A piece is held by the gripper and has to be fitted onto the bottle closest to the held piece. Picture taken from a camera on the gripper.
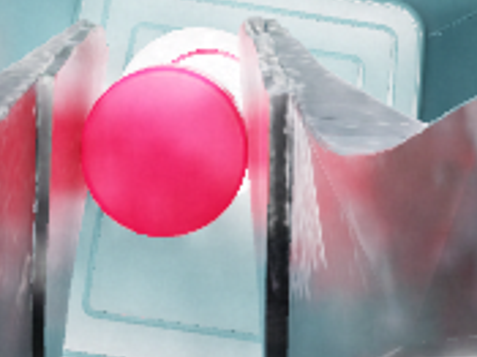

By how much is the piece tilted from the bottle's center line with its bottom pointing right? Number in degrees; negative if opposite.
4.8
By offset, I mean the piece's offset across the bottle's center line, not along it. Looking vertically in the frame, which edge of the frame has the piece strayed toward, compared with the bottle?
The bottom edge
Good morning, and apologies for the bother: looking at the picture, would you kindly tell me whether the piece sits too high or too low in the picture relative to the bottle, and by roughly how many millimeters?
Too low, by 10 mm
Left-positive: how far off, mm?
10 mm
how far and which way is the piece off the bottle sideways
10 mm left
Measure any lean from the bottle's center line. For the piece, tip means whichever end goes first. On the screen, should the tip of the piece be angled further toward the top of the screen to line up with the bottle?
No
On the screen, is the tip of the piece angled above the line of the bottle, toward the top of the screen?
Yes
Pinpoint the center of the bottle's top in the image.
[210, 102]
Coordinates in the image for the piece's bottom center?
[169, 141]
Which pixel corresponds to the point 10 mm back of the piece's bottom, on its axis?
[164, 149]
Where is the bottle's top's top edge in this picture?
[210, 53]
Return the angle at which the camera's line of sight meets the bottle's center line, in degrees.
4.8
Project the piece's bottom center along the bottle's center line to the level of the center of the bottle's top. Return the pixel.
[170, 142]
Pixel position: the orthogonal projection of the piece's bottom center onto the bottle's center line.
[220, 91]
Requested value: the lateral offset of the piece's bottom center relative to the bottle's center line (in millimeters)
14
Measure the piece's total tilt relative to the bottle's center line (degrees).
9.6
